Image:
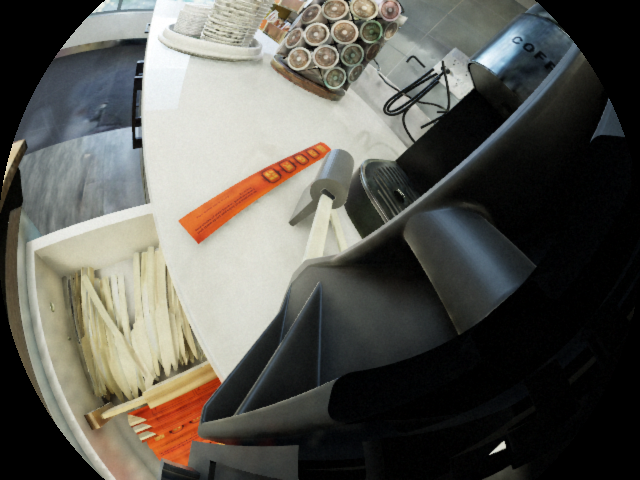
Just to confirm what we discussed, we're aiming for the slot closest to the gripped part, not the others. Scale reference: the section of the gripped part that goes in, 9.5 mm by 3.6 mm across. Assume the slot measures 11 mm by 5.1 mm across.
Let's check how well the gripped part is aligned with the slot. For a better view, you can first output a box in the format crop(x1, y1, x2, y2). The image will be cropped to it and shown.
crop(280, 160, 380, 260)
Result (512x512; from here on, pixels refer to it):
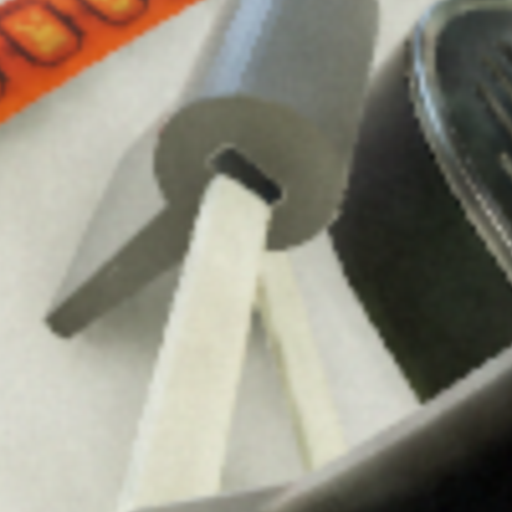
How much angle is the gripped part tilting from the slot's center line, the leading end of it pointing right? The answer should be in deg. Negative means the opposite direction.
-3
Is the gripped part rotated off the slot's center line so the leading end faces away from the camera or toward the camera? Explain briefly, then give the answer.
Leading end at (240, 193)
50 mm back along its center line: (178, 456)
If it were straight, that would be at (147, 472)
The difference has a component of 22.5 px toward the camera
At about 5.7 px/mm, that's 22.5 / 5.7 = 3.9 mm
Its back end leans asin(3.9 / 50) = 4° that way, so its leading end points away from the camera
So: Away
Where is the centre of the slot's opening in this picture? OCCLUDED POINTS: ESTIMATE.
(247, 178)
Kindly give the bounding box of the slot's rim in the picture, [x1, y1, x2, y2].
[206, 143, 287, 211]
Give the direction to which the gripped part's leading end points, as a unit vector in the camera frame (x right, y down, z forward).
[0.15, -0.69, 0.70]
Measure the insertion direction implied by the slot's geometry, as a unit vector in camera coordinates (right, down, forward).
[0.22, -0.73, 0.65]
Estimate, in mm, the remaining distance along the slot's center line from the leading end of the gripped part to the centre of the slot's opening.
3.8 mm
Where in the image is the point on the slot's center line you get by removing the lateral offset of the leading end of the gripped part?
(241, 194)
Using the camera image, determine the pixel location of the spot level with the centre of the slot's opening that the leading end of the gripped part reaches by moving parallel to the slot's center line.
(245, 176)
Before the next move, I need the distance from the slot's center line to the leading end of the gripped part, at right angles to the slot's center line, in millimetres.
0.3 mm
